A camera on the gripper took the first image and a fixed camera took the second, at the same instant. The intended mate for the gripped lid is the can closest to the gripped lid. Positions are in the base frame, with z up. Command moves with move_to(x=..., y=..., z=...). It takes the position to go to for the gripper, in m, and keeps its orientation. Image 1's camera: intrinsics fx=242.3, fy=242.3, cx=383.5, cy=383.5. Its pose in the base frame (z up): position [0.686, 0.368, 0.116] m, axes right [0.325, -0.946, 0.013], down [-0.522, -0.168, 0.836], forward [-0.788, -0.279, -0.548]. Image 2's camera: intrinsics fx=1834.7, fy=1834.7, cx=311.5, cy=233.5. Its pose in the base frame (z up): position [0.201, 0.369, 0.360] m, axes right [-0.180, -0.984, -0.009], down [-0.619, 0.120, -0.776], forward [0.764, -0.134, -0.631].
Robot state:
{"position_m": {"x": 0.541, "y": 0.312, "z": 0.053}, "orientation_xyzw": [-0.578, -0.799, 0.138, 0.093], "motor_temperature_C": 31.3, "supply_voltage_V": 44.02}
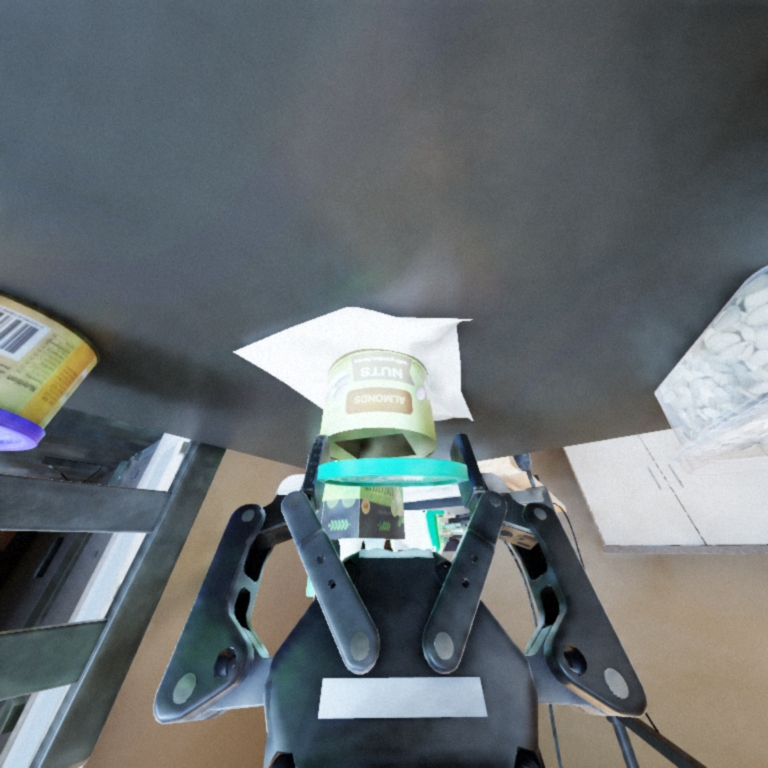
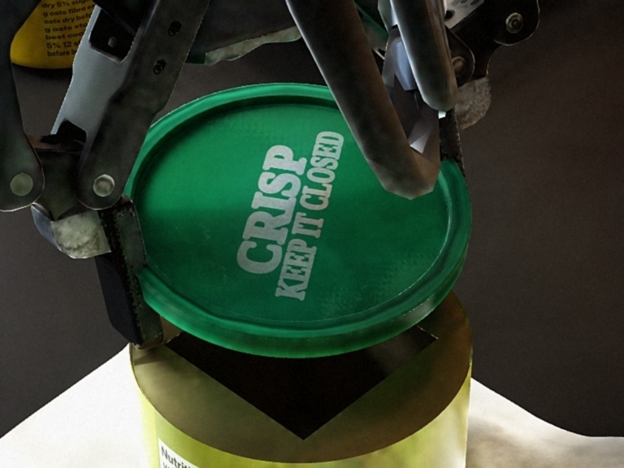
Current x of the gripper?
0.541
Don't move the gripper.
move_to(x=0.541, y=0.312, z=0.053)
